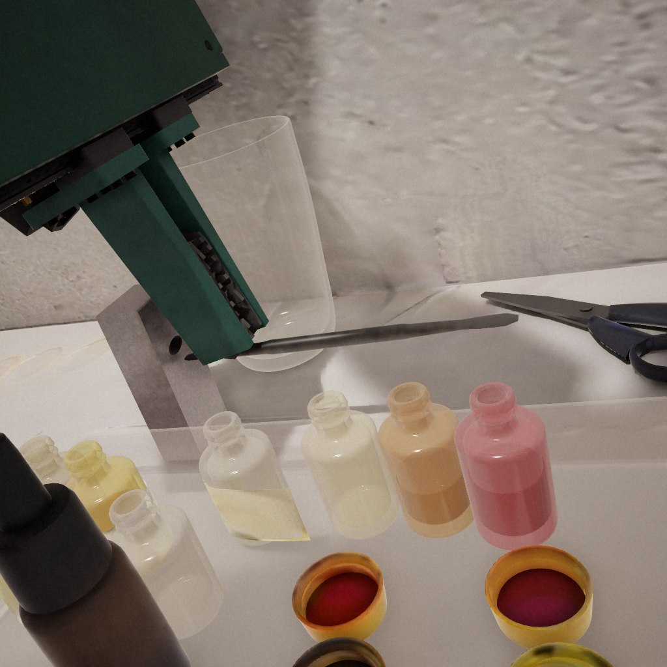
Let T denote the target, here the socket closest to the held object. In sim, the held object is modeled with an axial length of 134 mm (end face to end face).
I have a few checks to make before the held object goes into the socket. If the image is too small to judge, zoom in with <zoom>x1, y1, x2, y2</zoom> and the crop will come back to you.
<zoom>120, 310, 220, 410</zoom>
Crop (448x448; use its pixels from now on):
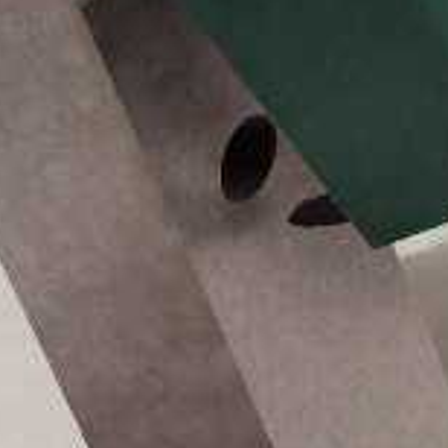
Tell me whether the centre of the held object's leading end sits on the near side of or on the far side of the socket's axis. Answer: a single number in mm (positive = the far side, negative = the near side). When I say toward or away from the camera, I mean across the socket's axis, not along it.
3.3
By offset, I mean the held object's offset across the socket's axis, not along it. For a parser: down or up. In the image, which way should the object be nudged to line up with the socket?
up
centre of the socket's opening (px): [248, 158]
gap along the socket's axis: 2.4 mm
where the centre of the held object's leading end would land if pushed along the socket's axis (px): [275, 214]
